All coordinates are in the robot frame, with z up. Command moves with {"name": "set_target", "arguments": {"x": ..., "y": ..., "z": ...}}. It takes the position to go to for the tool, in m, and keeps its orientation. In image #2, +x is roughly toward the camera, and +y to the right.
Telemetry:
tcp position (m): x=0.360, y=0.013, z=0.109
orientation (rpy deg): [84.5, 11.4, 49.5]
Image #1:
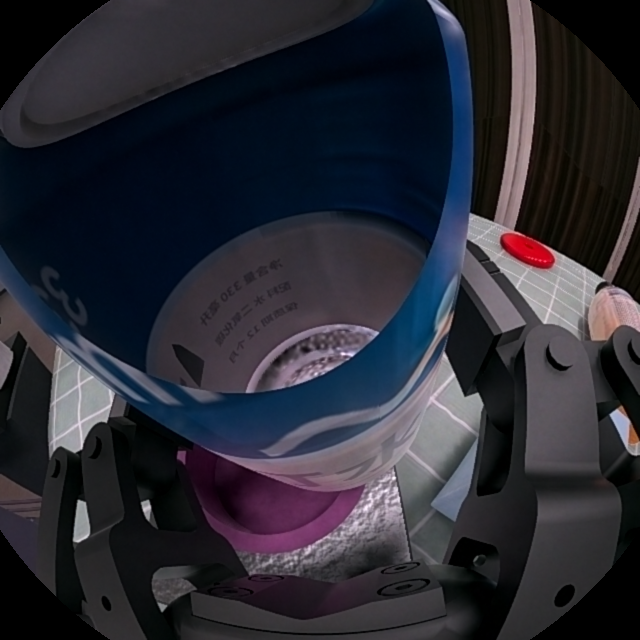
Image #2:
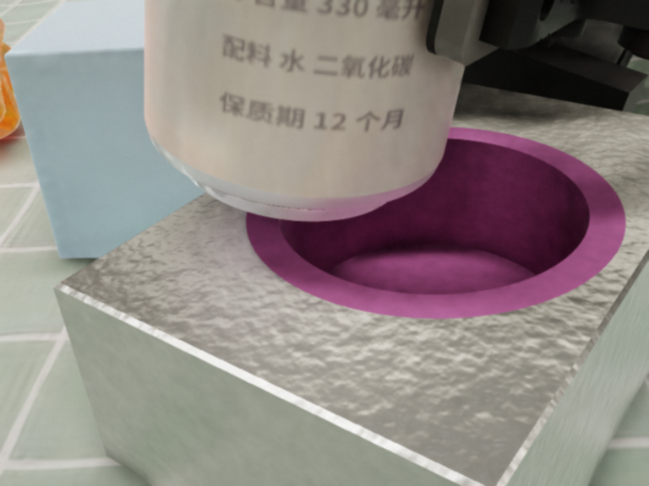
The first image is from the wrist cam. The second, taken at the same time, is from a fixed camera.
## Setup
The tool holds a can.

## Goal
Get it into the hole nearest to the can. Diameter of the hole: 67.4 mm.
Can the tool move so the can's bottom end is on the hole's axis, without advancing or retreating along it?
{"name": "set_target", "arguments": {"x": 0.370, "y": 0.042, "z": 0.109}}

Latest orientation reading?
[84.5, 11.4, 49.5]

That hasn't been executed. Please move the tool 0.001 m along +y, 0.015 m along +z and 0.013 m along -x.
{"name": "set_target", "arguments": {"x": 0.347, "y": 0.014, "z": 0.124}}
